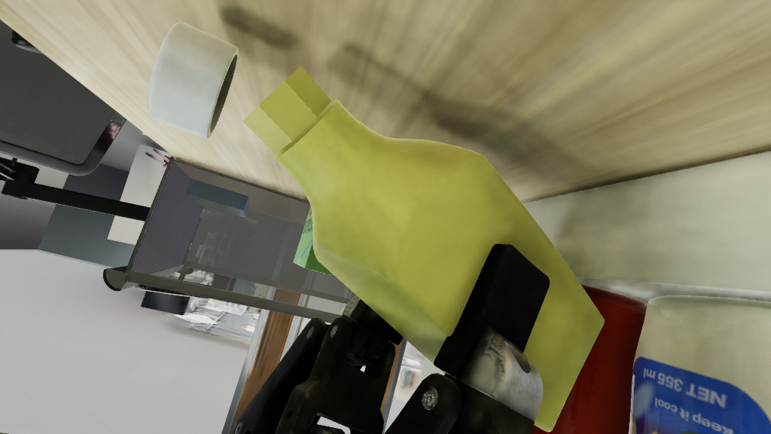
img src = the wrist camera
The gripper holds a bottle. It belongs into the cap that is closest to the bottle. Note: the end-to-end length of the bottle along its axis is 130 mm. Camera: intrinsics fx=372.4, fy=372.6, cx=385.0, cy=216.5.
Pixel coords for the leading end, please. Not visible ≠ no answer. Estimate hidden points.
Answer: (271, 93)
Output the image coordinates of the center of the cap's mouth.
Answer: (223, 94)
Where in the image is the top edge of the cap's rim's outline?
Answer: (236, 53)
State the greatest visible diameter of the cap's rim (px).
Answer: 84
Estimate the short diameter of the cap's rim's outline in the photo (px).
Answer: 9
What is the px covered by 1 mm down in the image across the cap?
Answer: 3.6
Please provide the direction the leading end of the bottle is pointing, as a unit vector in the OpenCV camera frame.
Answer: [-0.64, -0.67, -0.38]
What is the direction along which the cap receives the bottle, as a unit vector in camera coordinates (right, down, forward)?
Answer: [-0.88, -0.30, -0.37]
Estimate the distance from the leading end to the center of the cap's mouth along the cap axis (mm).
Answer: 11.9
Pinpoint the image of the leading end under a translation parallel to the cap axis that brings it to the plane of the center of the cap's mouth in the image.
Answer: (224, 73)
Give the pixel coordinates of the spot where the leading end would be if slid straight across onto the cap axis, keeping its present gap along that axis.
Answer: (265, 111)
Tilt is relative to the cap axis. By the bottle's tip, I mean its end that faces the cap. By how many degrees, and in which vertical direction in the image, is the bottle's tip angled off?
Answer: 25° up
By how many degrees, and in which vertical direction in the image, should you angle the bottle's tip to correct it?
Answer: 25° down
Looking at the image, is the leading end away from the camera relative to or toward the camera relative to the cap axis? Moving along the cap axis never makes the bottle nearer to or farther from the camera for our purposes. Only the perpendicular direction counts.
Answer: Toward
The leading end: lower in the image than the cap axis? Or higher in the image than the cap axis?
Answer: Higher
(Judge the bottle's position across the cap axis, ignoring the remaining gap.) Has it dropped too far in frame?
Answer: No
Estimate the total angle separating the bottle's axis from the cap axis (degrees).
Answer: 25
